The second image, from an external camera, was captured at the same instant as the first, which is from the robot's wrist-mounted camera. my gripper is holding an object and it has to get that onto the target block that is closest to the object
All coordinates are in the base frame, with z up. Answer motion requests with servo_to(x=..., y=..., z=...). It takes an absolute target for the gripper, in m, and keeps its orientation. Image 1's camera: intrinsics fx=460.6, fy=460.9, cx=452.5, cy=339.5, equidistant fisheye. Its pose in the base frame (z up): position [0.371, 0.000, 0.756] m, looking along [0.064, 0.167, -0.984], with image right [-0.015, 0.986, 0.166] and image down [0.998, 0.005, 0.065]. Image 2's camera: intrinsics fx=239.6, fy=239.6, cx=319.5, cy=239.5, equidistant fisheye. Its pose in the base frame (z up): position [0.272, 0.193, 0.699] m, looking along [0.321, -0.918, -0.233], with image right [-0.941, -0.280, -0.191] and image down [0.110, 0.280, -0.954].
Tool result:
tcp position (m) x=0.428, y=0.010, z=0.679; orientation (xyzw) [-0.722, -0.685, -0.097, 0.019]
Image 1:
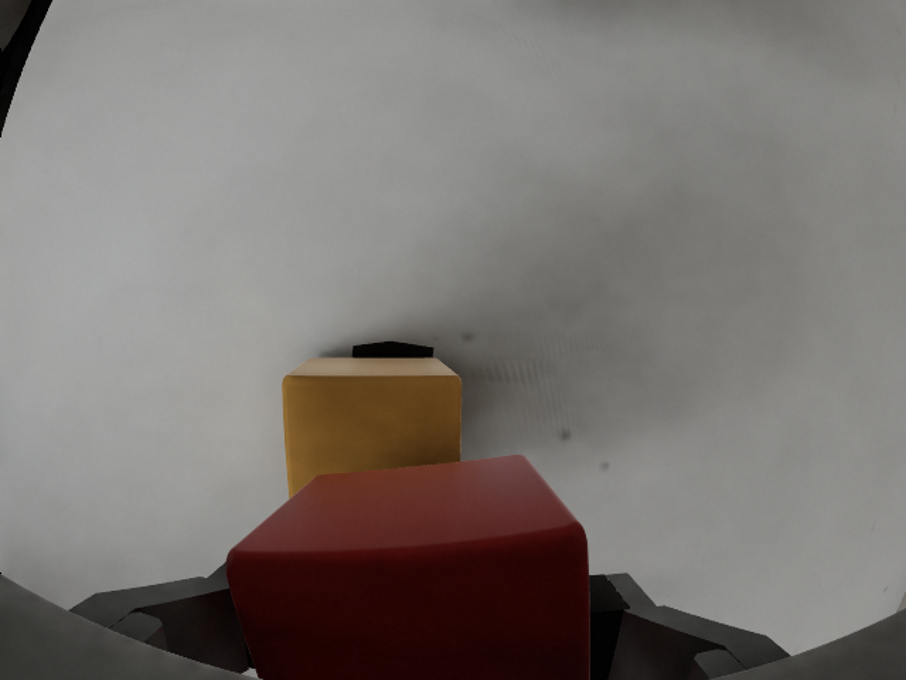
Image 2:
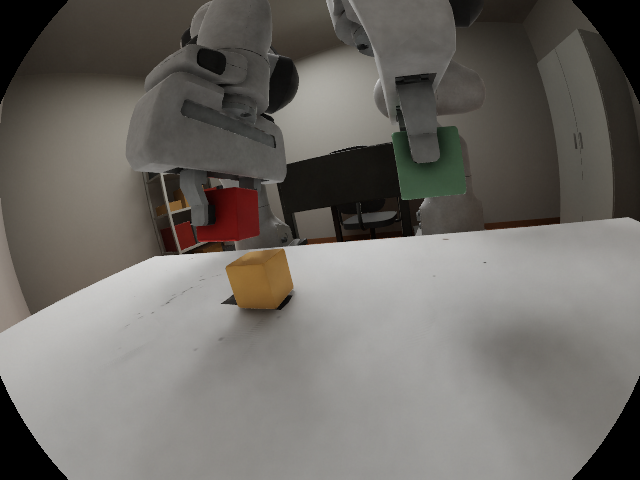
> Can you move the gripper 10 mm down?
servo_to(x=0.428, y=0.010, z=0.669)
